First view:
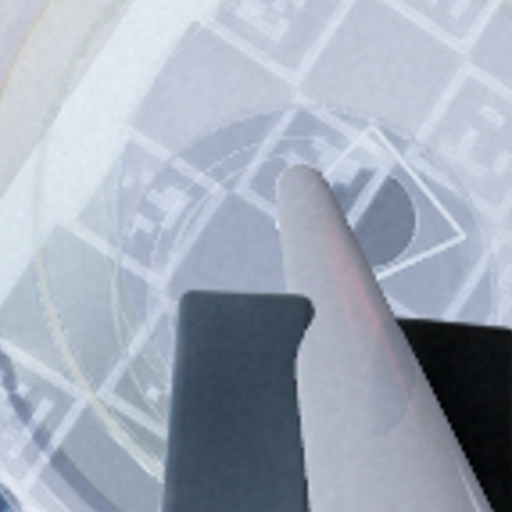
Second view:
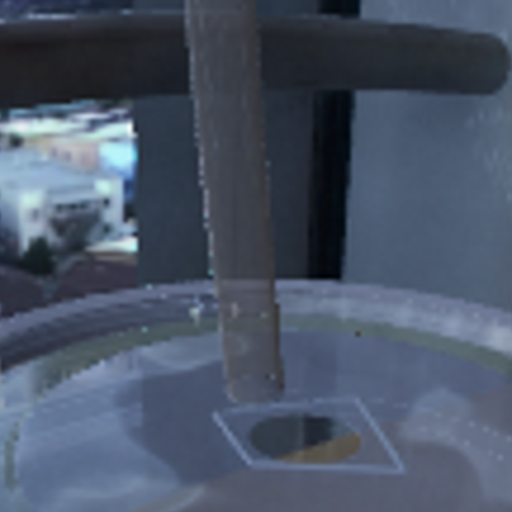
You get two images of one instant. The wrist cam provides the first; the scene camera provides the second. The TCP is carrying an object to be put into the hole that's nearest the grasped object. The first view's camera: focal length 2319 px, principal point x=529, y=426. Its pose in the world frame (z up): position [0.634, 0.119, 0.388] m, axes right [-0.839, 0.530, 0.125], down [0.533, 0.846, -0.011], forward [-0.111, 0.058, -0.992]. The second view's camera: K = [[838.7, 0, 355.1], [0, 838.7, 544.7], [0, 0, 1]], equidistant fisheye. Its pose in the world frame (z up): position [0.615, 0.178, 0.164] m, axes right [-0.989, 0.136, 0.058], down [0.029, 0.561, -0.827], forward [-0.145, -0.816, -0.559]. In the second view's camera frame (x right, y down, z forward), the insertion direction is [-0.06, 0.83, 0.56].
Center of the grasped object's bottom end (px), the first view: x=302, y=190
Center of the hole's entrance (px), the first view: x=377, y=209
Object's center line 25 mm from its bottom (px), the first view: x=306, y=205
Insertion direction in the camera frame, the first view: [-0.12, 0.01, 0.99]
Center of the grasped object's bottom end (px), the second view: x=256, y=390
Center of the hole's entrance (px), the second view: x=320, y=430
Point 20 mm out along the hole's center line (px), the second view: x=330, y=229
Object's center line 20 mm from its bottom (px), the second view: x=237, y=206
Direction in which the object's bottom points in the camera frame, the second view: [0.02, 0.73, 0.68]
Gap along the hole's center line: 2 mm
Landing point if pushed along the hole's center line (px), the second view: x=255, y=405
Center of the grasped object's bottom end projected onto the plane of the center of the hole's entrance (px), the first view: x=302, y=191
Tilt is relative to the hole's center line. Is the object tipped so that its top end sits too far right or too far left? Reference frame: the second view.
left
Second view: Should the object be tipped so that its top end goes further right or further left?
right
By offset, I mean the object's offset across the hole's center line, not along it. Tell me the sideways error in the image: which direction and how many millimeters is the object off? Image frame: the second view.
Left, 7 mm
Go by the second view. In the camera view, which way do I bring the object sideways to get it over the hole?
To the right
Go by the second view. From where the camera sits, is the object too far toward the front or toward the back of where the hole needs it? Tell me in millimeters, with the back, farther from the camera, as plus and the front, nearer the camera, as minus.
+6 mm
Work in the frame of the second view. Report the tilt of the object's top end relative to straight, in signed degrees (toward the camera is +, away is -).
+8°
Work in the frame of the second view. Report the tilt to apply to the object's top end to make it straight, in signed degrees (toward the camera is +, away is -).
-8°
